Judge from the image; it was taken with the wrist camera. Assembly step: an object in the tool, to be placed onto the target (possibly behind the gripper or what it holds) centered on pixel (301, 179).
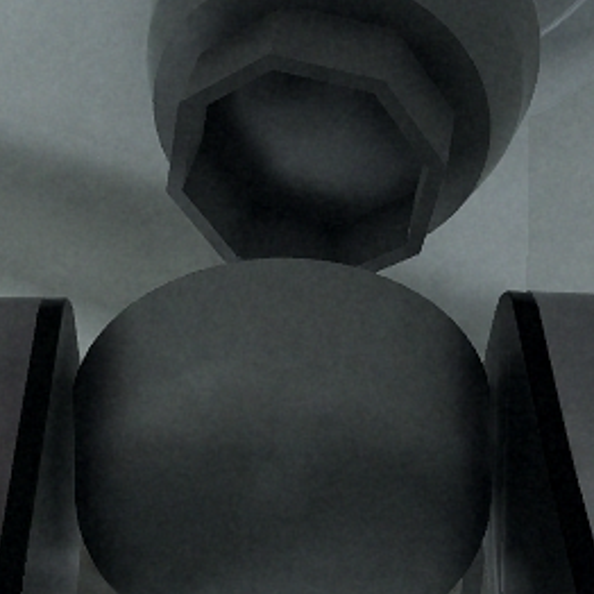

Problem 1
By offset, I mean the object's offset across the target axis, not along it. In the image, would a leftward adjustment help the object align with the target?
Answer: Yes
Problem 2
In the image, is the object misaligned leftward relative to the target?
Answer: No
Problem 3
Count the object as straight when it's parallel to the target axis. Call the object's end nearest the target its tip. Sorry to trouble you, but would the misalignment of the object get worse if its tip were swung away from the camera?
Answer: Yes
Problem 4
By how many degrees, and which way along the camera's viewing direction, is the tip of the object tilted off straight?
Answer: 3° away from the camera
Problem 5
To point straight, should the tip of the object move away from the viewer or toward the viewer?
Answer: toward
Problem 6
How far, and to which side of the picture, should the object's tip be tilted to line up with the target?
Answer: 11° to the right
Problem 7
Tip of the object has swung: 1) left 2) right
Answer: 1
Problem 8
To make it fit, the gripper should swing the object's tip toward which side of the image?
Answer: Right
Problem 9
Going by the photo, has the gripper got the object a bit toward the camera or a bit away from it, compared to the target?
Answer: A bit away from the camera, 2.9 mm.
